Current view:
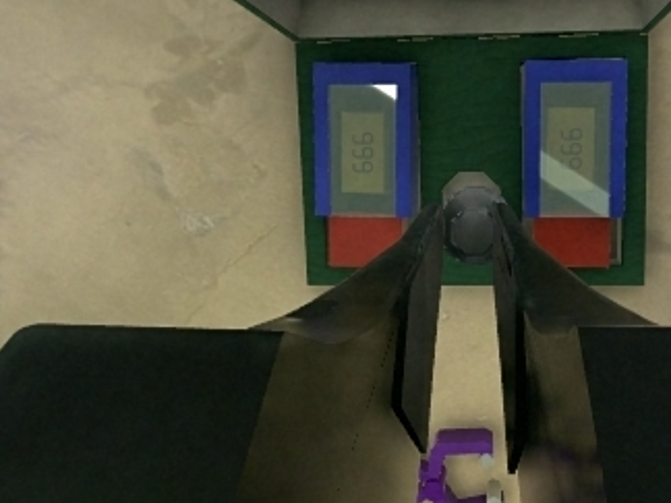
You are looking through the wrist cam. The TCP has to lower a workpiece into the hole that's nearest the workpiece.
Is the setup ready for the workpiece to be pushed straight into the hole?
No. Swing the workpiece's tail end 9 degrees down in the image, pivoting on its leading end. Shift the workpiece 5 mm left and 7 mm down in the image. Then slide it straight in.
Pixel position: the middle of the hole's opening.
x=471, y=200
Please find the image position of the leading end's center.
x=476, y=222
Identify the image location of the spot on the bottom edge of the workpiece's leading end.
x=476, y=258
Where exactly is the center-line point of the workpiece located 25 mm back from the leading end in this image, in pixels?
x=474, y=231
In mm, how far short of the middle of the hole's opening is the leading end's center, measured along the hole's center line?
Hard to tell from nearly end-on: probably 44 to 69 mm. A look from the side would help.
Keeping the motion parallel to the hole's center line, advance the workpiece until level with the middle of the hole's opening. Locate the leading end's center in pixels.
x=481, y=188
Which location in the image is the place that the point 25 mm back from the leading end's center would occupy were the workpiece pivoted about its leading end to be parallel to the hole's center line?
x=472, y=244
